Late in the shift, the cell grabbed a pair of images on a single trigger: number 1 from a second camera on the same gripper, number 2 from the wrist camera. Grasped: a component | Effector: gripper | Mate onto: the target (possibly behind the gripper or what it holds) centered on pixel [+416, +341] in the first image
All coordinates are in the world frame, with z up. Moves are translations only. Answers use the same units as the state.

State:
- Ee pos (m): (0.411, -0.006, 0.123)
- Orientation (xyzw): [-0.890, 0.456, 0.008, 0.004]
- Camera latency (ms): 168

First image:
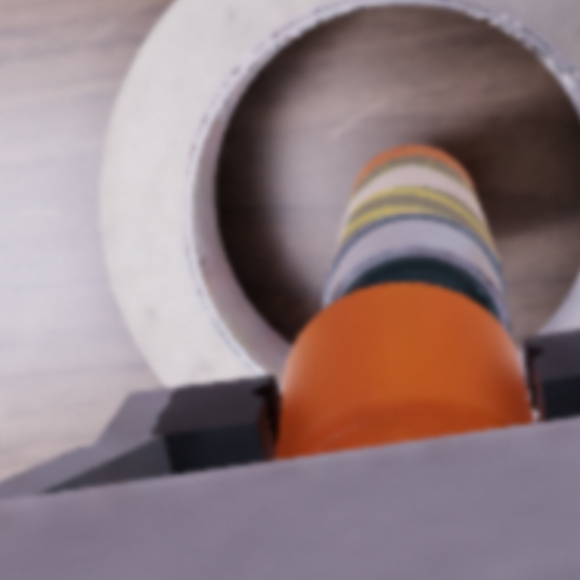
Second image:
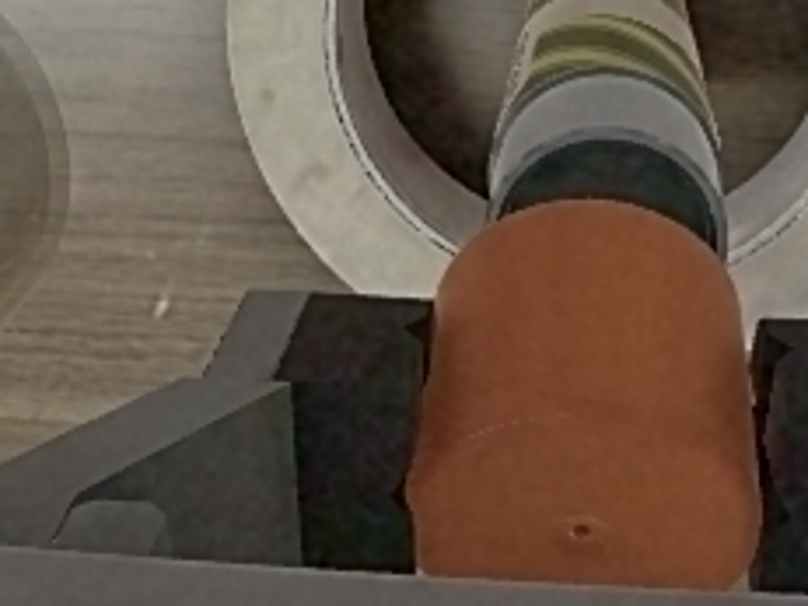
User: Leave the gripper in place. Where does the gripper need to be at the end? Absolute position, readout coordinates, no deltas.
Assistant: (0.411, -0.006, 0.123)
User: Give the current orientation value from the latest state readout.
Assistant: [-0.890, 0.456, 0.008, 0.004]
